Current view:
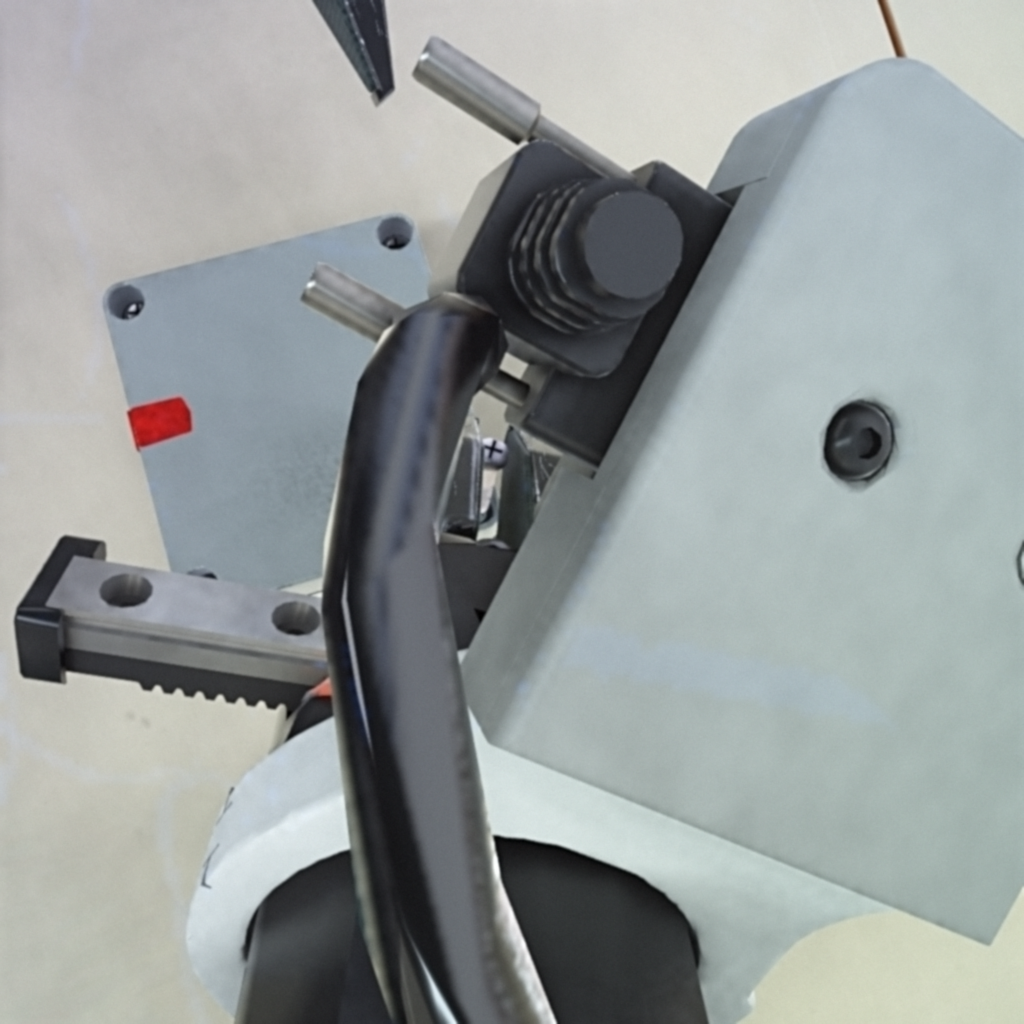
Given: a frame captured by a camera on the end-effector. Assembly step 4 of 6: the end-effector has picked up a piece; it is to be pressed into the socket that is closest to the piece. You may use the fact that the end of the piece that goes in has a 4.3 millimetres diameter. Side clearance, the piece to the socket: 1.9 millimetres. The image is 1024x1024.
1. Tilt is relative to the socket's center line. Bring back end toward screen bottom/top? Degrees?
Toward screen bottom, 20.0°
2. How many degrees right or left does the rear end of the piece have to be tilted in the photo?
5.2° left.
